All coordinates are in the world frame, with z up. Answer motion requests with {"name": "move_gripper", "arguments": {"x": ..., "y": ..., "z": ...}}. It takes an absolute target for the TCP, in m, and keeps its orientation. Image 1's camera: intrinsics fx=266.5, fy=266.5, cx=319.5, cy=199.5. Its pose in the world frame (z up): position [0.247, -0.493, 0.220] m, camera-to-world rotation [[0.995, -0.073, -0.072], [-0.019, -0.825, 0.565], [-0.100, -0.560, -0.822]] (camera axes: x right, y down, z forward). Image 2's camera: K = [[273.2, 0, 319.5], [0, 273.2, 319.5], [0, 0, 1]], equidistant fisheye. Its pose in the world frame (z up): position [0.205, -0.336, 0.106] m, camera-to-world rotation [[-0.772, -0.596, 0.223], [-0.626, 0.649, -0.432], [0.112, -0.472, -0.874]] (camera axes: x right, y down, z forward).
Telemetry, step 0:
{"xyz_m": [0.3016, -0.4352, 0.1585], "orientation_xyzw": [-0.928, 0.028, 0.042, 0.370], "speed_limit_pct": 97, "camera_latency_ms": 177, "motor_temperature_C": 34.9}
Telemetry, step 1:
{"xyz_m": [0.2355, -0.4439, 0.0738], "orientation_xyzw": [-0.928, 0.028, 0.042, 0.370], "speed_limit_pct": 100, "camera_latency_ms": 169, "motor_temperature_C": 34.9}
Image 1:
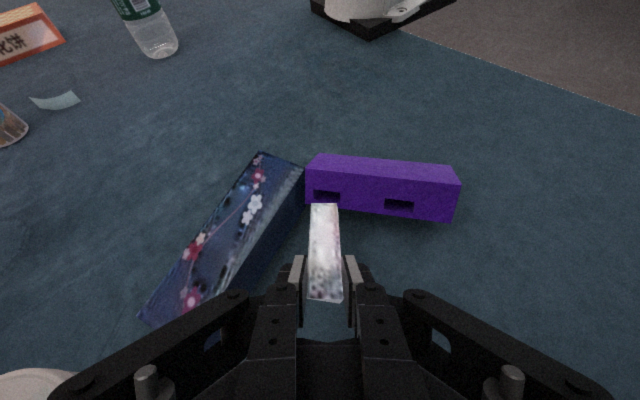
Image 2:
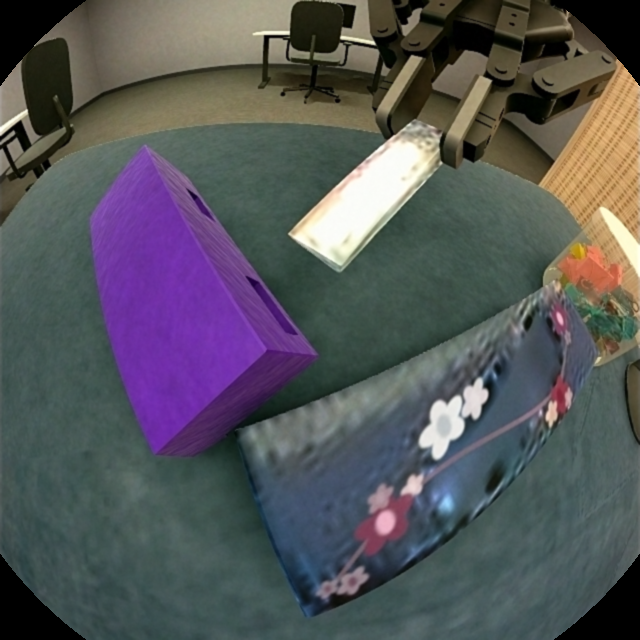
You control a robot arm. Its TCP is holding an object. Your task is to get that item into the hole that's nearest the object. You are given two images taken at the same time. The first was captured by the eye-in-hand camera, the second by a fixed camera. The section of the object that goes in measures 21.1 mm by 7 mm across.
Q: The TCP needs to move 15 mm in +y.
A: {"name": "move_gripper", "arguments": {"x": 0.2355, "y": -0.4289, "z": 0.0738}}
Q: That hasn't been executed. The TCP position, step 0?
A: [0.3016, -0.4352, 0.1585]
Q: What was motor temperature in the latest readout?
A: 34.9 C
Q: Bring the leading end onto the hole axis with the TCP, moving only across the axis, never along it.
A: {"name": "move_gripper", "arguments": {"x": 0.2332, "y": -0.4433, "z": 0.0738}}
